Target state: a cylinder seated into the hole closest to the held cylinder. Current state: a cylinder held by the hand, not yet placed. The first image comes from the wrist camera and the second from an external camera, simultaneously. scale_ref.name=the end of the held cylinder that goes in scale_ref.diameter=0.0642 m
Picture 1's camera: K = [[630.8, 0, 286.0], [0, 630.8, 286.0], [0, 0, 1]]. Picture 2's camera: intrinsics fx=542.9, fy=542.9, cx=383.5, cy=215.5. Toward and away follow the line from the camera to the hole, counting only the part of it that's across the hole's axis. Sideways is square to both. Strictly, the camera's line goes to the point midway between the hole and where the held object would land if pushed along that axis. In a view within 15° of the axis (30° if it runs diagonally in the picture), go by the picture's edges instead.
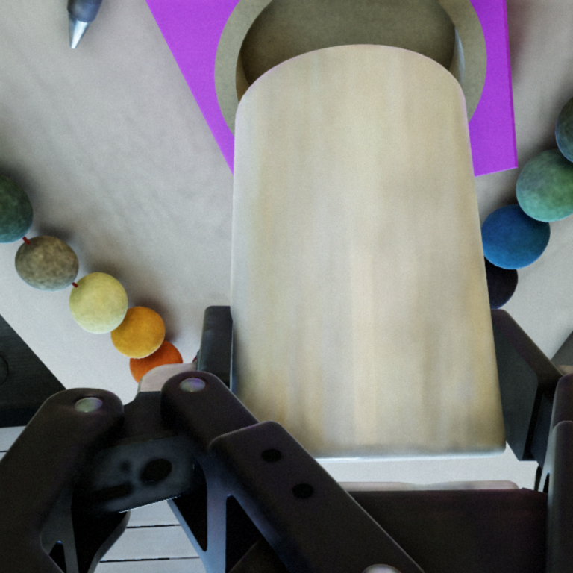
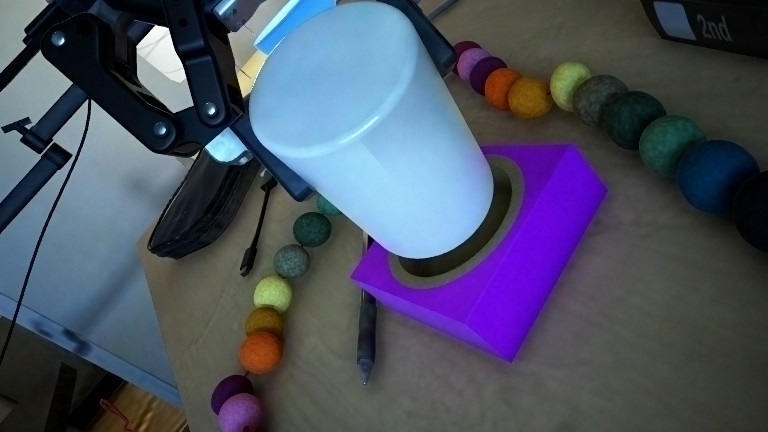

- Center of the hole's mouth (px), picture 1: (348,86)
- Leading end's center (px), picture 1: (348,115)
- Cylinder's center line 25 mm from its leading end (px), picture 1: (352,196)
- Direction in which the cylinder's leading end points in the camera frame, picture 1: [-0.02, -0.95, 0.30]
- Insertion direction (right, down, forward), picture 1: [0.03, -0.76, 0.65]
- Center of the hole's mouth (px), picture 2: (450,217)
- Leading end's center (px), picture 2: (429,198)
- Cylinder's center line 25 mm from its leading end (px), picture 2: (407,171)
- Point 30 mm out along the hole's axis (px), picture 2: (412,179)
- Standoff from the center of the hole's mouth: 16.2 mm
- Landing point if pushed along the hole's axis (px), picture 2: (449,218)
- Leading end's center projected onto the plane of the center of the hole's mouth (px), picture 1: (346,84)

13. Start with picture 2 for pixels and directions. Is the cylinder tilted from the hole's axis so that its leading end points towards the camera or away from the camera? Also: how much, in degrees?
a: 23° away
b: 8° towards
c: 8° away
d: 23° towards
a

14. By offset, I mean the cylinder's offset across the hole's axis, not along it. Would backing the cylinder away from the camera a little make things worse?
Yes

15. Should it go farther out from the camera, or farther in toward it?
Farther in toward the camera, 0.8 mm.

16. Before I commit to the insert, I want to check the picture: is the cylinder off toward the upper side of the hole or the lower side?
It's off toward the lower side in the picture.

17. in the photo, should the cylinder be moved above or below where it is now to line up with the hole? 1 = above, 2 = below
1

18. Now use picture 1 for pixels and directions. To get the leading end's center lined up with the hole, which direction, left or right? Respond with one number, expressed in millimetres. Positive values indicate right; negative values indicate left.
0.5

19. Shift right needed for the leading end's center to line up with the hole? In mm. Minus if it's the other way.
0.5
